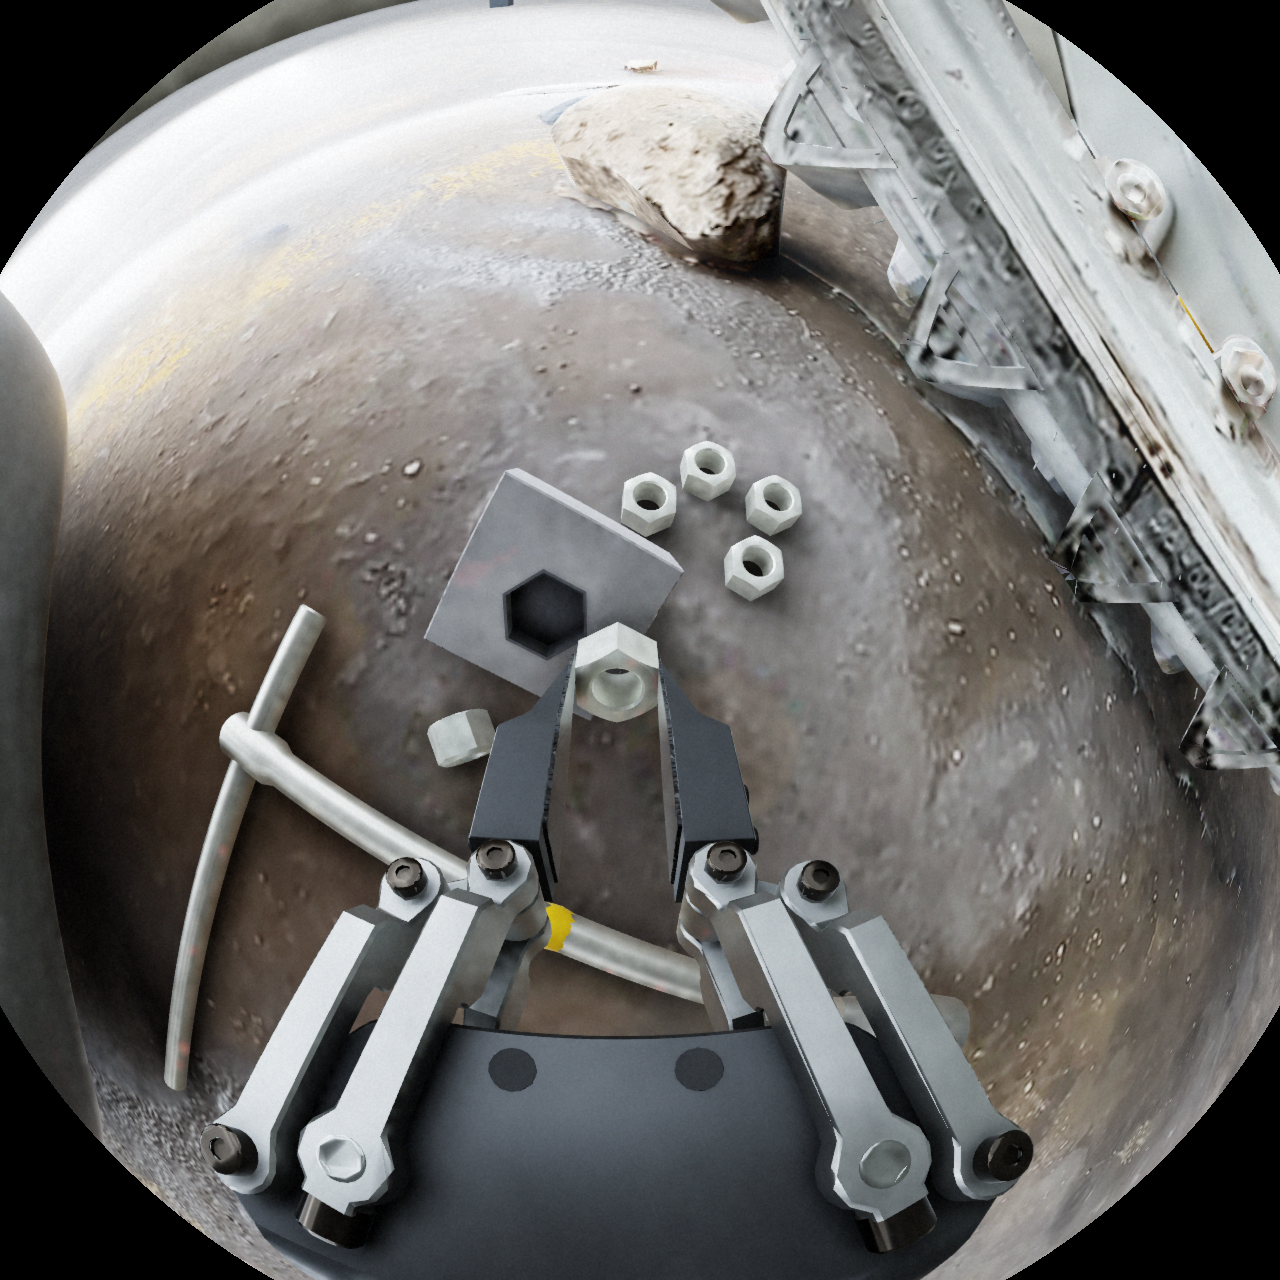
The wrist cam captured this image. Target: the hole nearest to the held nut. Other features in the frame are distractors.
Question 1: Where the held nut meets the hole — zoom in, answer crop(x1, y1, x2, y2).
crop(490, 500, 800, 810)
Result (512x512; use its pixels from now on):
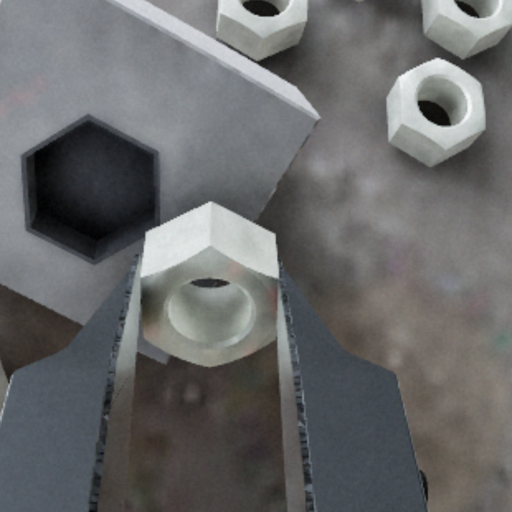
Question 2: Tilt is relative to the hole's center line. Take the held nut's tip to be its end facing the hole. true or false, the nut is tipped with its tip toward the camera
true
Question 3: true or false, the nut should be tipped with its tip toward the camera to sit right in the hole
false
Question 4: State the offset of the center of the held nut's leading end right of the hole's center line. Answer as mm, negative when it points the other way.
19.1
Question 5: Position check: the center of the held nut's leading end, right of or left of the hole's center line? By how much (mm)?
right, 19.1 mm
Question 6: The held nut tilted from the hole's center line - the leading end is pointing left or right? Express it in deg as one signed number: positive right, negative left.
3
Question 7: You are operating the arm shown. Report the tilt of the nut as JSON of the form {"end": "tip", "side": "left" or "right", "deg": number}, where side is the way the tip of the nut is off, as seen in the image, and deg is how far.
{"end": "tip", "side": "right", "deg": 3}
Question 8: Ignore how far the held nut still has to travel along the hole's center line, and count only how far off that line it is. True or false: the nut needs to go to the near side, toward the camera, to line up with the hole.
True
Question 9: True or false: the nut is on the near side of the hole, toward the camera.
False
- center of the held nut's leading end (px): (210, 257)
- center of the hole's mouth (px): (90, 191)
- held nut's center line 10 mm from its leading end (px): (209, 297)
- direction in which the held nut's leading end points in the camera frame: [-0.03, -0.55, 0.83]
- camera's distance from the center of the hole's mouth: 13.4 cm
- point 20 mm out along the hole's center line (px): (80, 237)
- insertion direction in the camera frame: [-0.10, -0.36, 0.93]
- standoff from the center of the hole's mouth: 5.7 mm
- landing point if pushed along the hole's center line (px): (208, 244)
